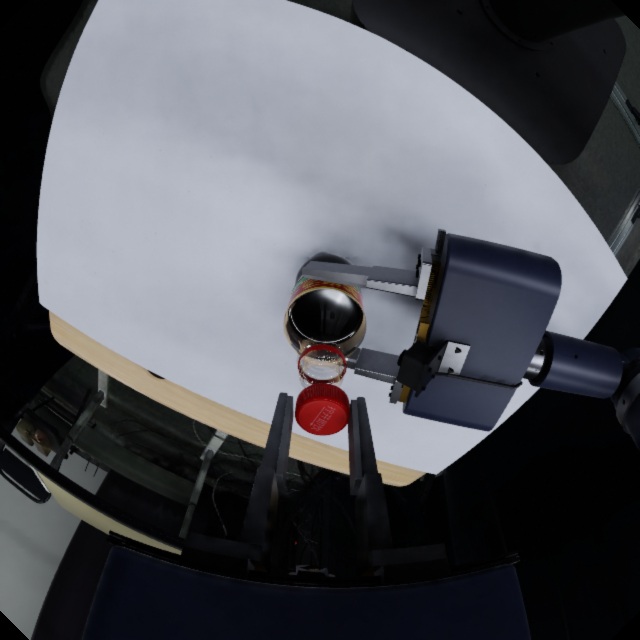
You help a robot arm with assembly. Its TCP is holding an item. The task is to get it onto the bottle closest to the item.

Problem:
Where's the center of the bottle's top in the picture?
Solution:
(321, 380)
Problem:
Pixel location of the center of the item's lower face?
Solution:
(322, 403)
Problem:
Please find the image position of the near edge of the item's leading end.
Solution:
(324, 382)
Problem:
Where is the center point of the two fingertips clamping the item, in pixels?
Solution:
(321, 407)
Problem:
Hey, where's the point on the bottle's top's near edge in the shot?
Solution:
(322, 363)
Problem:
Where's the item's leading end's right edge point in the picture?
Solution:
(349, 404)
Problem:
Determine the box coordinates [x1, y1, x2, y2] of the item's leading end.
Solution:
[296, 382, 349, 422]
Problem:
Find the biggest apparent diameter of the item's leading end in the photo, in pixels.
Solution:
53 px
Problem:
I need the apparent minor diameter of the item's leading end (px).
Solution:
39 px
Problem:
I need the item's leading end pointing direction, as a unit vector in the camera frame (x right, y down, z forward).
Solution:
[0.03, -0.42, 0.91]
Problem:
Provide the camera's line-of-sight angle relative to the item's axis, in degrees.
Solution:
41°
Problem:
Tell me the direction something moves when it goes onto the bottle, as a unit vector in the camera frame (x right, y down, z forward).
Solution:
[0.05, -0.51, 0.86]
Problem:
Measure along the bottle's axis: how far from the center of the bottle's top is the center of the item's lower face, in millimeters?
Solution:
13.1 mm
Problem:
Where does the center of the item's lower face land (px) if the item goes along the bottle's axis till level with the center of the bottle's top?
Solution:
(323, 387)
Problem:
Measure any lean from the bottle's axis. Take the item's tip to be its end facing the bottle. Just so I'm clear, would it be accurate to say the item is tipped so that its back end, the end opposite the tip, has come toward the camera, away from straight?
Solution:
Yes
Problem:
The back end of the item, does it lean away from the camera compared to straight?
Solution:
No
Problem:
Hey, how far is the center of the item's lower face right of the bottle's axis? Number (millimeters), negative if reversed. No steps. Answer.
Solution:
1.7
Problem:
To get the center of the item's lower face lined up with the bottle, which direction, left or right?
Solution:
left
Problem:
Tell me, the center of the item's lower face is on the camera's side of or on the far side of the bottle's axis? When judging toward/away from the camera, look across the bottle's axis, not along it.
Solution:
far side
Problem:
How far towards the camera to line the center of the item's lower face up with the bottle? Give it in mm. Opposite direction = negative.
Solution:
5.7
